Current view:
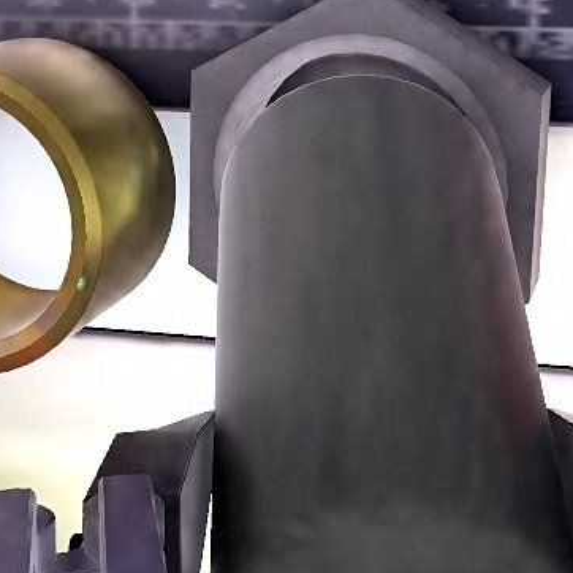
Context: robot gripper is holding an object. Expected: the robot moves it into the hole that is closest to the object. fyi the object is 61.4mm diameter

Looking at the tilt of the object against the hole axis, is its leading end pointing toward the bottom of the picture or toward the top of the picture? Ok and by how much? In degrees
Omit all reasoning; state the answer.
16.8° up
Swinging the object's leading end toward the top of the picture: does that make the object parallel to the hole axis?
No
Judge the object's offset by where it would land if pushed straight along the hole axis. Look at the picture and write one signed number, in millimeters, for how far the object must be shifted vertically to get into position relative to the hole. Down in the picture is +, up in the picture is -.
+0.8 mm
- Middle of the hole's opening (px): (355, 185)
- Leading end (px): (358, 195)
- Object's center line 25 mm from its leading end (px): (364, 255)
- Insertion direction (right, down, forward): [0.28, -0.17, 0.95]
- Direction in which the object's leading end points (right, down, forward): [-0.01, -0.45, 0.89]
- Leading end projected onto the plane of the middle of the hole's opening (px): (372, 182)
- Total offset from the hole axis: 0.0041 m
